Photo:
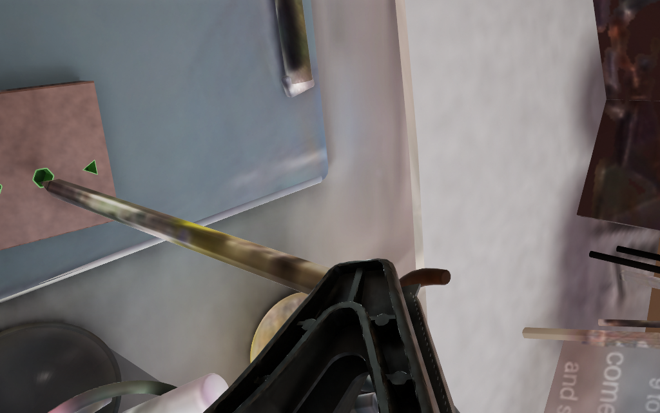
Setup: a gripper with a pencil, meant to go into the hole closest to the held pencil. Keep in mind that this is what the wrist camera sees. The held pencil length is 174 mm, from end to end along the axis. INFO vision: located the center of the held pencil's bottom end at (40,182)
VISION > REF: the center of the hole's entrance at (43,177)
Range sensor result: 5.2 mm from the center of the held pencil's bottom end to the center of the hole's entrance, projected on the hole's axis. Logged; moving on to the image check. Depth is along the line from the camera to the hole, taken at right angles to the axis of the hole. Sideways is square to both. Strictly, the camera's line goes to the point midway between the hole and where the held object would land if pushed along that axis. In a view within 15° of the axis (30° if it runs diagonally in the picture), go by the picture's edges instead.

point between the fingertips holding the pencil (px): (377,283)
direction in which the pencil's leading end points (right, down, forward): [-0.72, -0.17, 0.67]
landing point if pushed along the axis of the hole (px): (37,180)
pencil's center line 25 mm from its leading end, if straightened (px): (58,191)
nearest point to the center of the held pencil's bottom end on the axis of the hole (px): (46,179)
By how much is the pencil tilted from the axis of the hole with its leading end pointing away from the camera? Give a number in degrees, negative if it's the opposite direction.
-7
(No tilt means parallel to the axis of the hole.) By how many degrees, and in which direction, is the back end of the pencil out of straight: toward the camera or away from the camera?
7°, away from the camera
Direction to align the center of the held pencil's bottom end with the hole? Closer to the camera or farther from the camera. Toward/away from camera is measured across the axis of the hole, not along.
farther
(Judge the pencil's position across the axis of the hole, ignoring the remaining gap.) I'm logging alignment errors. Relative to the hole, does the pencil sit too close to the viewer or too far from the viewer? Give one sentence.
It sits too close to the viewer.
